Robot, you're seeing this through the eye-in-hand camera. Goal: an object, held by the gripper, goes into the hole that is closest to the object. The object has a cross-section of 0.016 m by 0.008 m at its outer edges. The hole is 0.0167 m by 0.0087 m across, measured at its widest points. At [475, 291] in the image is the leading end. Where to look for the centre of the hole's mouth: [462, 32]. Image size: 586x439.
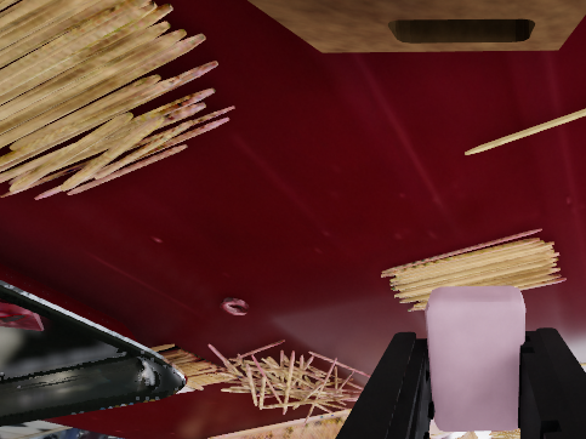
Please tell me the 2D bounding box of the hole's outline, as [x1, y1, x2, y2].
[384, 18, 537, 43]

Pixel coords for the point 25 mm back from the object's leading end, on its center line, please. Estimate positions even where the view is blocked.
[478, 415]

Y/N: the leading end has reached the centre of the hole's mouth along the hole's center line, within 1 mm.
No

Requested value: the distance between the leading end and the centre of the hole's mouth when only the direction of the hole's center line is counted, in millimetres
34 mm

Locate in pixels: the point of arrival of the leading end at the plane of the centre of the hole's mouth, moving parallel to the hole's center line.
[467, 42]

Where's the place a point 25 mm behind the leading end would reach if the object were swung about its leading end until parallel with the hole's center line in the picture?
[479, 417]

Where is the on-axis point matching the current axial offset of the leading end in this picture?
[471, 300]

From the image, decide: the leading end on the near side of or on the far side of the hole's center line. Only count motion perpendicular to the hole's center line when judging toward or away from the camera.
Far side

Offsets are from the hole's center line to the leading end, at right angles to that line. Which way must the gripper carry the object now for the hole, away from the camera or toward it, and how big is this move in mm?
Toward the camera, 4 mm.

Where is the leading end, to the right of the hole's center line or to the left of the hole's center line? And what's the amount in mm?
Right, 1 mm

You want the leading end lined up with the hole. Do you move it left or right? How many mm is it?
Left, 1 mm

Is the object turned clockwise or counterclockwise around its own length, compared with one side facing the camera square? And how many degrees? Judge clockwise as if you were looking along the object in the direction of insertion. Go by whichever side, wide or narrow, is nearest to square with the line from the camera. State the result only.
Counterclockwise, 2°

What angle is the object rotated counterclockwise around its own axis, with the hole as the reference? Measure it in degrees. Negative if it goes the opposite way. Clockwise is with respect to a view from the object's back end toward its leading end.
1

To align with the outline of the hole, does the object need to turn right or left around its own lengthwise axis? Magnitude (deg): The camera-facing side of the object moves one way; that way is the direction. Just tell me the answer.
Right, 1°

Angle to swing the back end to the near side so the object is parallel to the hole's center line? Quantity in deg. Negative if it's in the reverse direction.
1
